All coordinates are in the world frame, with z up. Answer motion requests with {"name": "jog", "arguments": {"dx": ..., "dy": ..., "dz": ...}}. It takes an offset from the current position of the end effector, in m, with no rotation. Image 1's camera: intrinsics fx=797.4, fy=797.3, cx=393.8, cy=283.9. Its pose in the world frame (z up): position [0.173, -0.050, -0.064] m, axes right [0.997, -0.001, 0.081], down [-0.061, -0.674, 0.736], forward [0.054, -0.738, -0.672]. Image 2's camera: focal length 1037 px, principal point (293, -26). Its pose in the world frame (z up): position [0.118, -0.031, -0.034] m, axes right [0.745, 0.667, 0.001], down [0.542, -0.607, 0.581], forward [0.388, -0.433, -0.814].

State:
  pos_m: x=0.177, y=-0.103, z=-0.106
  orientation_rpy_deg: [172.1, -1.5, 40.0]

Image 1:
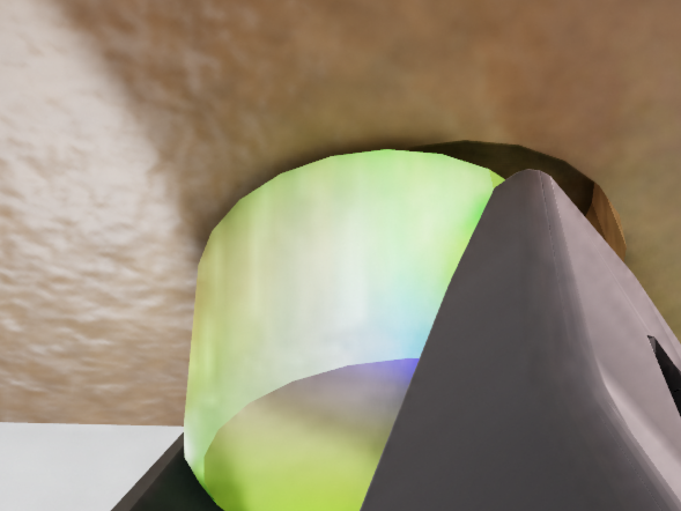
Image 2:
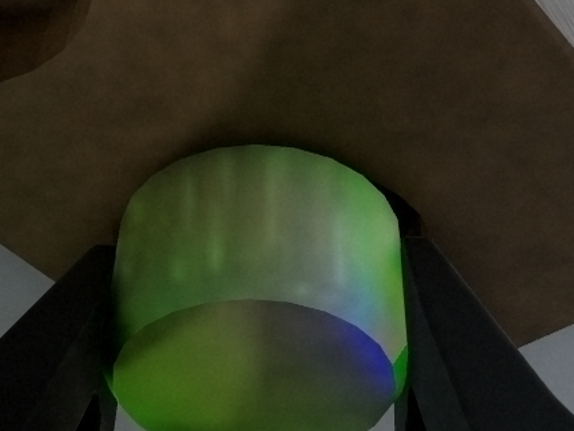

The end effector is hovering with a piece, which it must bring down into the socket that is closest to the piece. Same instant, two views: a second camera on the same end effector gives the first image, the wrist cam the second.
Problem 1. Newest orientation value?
[172.1, -1.5, 40.0]
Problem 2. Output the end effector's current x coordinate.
0.177 m
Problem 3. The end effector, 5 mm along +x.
{"name": "jog", "arguments": {"dx": 0.005, "dy": 0.000, "dz": 0.000}}
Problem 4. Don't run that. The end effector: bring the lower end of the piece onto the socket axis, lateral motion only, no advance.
{"name": "jog", "arguments": {"dx": 0.006, "dy": -0.001, "dz": 0.000}}
